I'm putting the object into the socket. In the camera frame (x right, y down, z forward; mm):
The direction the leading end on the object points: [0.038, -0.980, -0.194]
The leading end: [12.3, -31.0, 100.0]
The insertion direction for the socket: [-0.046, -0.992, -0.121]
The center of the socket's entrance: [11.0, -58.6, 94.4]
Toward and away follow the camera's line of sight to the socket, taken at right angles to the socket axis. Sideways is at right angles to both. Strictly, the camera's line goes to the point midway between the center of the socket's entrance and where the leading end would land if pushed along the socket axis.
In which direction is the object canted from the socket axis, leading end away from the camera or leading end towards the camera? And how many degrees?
4 degrees towards
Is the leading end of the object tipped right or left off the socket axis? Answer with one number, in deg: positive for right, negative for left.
5
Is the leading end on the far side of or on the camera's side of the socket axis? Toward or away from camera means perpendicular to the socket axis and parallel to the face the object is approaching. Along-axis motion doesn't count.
Far side
